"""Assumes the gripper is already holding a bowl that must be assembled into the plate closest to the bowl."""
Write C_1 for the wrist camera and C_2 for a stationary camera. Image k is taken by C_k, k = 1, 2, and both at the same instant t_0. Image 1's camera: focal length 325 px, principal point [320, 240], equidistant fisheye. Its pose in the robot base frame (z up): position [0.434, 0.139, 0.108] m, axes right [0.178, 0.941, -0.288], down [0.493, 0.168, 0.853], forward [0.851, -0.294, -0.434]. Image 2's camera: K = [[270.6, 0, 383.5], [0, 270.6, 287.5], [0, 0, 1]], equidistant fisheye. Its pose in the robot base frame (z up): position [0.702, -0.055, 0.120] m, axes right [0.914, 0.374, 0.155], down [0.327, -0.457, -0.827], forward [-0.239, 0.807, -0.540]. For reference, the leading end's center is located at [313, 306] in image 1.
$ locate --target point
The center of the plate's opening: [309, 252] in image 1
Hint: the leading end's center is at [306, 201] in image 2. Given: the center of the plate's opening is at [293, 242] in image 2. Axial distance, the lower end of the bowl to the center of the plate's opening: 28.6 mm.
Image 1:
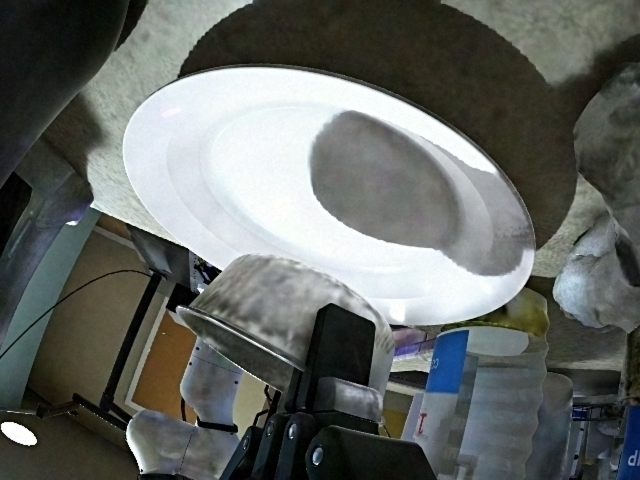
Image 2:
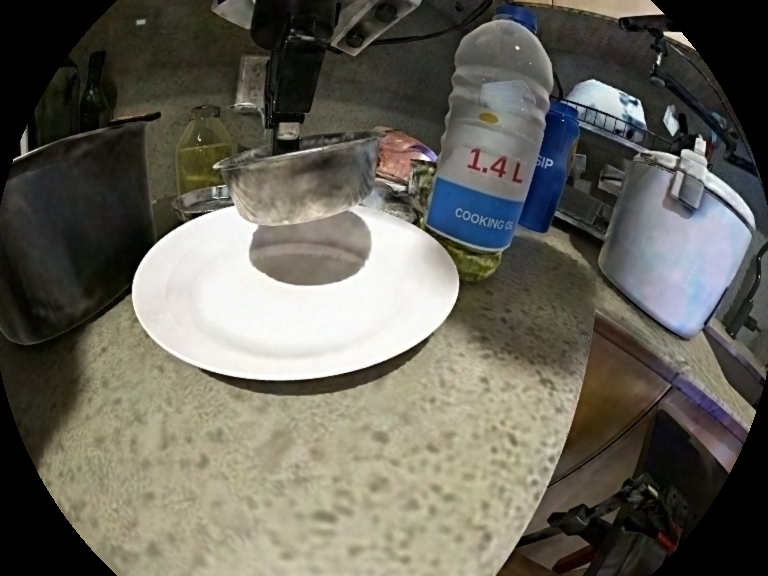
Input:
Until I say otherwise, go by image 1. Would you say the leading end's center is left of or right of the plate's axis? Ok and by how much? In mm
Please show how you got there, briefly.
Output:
Leading end at [313, 306], plate at [309, 252]
Gap along the axis ≈ 28.6 mm
Pushed straight in, it lands at [328, 258]
Its miss has a component of 19.9 px right
Scale that way ≈ 1.82 px/mm
Offset = 19.9 / 1.82 = 10.9 mm
Answer: Right, 10.9 mm
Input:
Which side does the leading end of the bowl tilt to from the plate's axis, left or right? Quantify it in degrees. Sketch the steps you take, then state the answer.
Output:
Leading end at [313, 306]
30 mm back along its center line: [285, 356]
If it were straight, that would be at [295, 361]
The difference has a component of 11.4 px left
At about 2.05 px/mm, that's 11.4 / 2.05 = 5.6 mm
Its tail end leans asin(5.6 / 30) = 11° that way, so its leading end points right
Answer: Right, 11 degrees
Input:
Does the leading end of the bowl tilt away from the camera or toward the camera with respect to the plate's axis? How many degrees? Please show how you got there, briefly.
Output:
If it were straight, the bowl would be seen about 76° from end-on
It's seen about 69° from end-on
Its tail end leans 76 - 69 = 7° toward the camera, so its leading end points away from the camera
Answer: Away, 7 degrees
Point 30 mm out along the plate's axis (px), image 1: [292, 302]
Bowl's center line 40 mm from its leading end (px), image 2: [297, 145]
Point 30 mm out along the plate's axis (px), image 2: [294, 202]
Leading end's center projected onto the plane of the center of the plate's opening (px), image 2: [304, 238]
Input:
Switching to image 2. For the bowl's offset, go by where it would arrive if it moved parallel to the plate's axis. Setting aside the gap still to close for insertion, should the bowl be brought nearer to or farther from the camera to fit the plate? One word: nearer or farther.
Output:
nearer
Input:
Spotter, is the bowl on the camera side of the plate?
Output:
No
